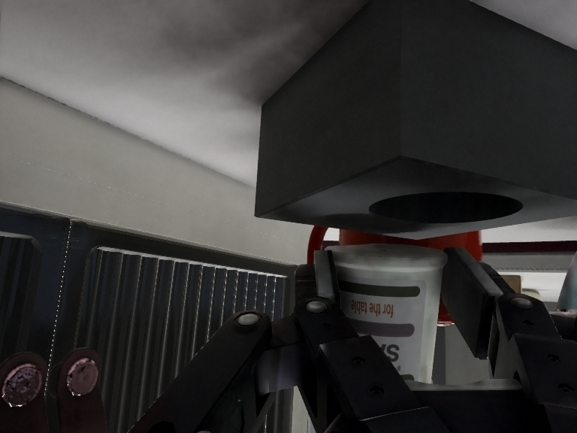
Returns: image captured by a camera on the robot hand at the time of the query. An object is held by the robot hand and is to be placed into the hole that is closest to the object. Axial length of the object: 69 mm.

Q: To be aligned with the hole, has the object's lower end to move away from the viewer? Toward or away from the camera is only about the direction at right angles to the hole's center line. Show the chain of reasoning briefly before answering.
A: Leading end at (384, 248), hole at (441, 210)
Gap along the axis ≈ 9.2 mm
Pushed straight in, it lands at (384, 224)
Its miss has a component of 13.9 px away from the viewer
Scale that way ≈ 0.57 px/mm
Offset = 13.9 / 0.57 = 24.4 mm
Answer: No
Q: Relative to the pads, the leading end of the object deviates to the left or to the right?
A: Right
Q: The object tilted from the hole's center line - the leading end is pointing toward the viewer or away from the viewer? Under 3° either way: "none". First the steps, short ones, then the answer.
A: If it were straight, the object would be seen about 83° from end-on
It's seen about 97° from end-on
Its back end leans 97 - 83 = 14° away from the viewer, so its leading end points toward the viewer
Answer: Toward
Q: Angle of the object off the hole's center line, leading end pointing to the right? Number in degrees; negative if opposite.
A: 2
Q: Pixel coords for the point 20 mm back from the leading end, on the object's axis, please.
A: (382, 301)
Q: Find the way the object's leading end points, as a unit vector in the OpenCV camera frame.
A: [0.02, -1.00, -0.06]
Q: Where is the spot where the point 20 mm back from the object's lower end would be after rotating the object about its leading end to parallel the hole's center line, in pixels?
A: (383, 302)
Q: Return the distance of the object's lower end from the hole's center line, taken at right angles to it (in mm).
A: 30.8
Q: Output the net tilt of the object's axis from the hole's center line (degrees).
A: 15
